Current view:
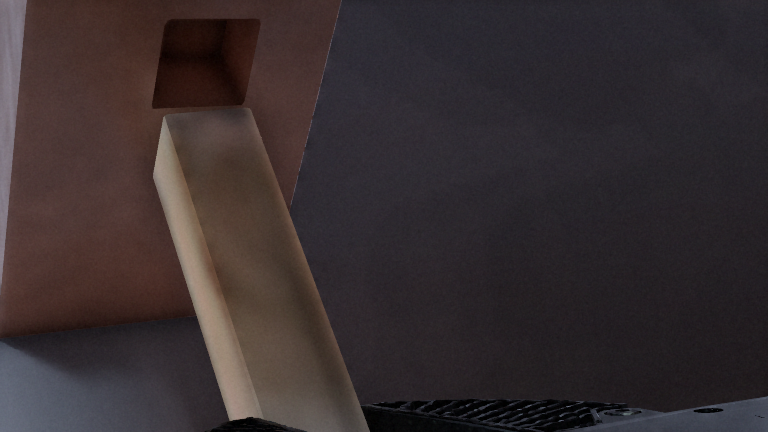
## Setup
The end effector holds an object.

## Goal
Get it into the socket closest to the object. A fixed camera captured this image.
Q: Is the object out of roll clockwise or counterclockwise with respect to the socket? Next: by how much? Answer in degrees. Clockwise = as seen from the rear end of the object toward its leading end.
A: 4 deg counterclockwise

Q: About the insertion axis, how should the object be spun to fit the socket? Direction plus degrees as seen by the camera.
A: CW 4°

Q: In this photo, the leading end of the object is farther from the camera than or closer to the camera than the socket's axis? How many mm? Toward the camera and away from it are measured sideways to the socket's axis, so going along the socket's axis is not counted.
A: 13.0 mm farther

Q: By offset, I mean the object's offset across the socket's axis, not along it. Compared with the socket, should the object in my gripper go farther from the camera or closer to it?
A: It should go closer to the camera.

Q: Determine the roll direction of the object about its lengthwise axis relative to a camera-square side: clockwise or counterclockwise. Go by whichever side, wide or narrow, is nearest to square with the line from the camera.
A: Clockwise

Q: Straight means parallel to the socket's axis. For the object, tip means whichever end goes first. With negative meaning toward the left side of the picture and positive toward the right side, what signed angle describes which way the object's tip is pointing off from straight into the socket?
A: +5°

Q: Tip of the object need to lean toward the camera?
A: No

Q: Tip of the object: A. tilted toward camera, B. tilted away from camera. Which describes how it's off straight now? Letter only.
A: A
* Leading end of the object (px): x=200, y=139
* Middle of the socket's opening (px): x=206, y=63
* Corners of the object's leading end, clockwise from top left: x=162, y=112, x=251, y=102, x=236, y=165, x=150, y=175
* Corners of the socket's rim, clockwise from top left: x=165, y=19, x=262, y=16, x=243, y=105, x=150, y=110
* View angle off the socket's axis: 41 deg
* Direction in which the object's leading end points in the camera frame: [-0.31, -0.80, 0.51]
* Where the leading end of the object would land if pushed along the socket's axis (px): x=193, y=124
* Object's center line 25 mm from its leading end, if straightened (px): x=239, y=226
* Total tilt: 12 deg
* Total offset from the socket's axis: 14.8 mm
